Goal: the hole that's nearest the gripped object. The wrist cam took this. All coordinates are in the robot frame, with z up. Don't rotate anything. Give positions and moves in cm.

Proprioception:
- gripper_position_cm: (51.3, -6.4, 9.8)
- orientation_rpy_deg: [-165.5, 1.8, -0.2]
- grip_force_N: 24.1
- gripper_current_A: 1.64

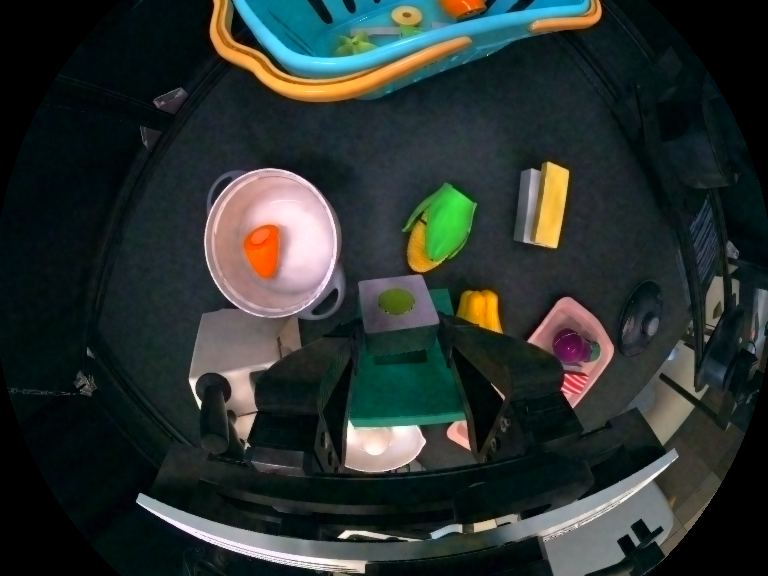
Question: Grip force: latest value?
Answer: 24.1 N
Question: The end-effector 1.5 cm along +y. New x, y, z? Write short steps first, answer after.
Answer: Now at (51.3, -6.4, 9.8)
Move by (0.0, 1.5, 0.0)
x: 51.3 + 0.0 = 51.3
y: -6.4 + 1.5 = -4.9
z: 9.8 + 0.0 = 9.8
Final answer: (51.3, -4.9, 9.8)
